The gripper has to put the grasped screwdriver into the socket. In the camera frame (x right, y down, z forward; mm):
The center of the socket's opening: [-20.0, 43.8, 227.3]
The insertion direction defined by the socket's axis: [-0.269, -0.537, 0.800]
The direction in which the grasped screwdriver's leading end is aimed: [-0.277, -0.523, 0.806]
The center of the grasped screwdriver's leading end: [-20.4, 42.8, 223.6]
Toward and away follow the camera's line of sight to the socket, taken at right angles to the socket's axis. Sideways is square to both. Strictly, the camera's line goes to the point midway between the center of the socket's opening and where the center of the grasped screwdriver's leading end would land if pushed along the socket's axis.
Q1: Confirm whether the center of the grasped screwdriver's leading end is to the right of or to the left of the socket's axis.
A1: Left
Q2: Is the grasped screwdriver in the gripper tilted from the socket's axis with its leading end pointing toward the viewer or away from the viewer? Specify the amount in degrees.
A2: Away, 1°
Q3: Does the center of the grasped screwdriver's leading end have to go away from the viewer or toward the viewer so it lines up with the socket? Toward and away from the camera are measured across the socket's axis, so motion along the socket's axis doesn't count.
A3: Away
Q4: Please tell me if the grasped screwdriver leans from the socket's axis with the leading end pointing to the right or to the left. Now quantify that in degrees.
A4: Left, 1°
